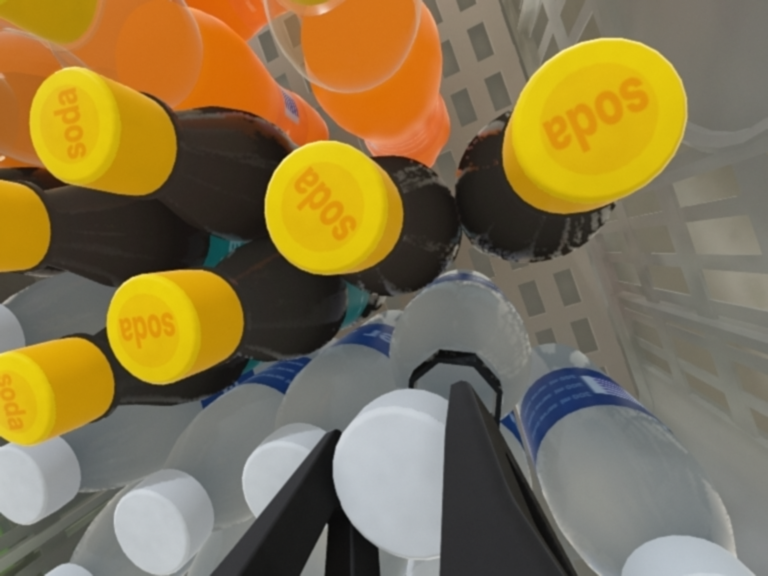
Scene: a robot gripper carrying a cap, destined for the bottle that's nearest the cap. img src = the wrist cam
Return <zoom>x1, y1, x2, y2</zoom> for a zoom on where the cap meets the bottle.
<zoom>360, 266, 670, 576</zoom>
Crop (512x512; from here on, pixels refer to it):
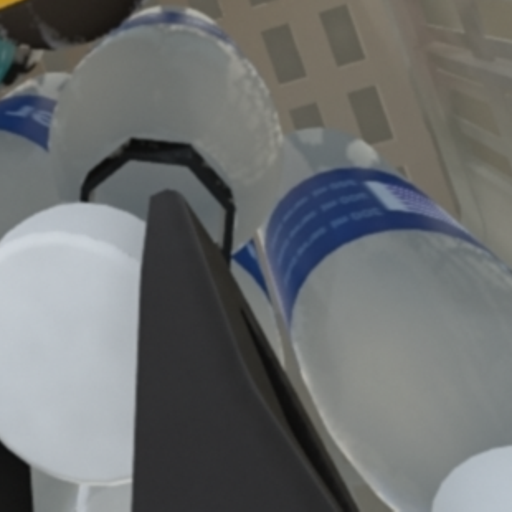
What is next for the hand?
Tilt the cap's back end 6 deg right and 3 deg to the far side, pivoting on its leading end. Shift the cap 6 mm right and 7 mm to the near side. Then guide it straight on.
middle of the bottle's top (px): (153, 228)
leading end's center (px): (92, 313)
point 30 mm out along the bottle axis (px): (142, 347)
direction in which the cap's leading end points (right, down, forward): [0.32, -0.04, 0.95]
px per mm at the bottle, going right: 6.7
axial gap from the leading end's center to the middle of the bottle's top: 15 mm
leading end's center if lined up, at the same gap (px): (148, 276)
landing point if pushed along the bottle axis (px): (106, 260)
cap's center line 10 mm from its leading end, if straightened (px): (80, 360)
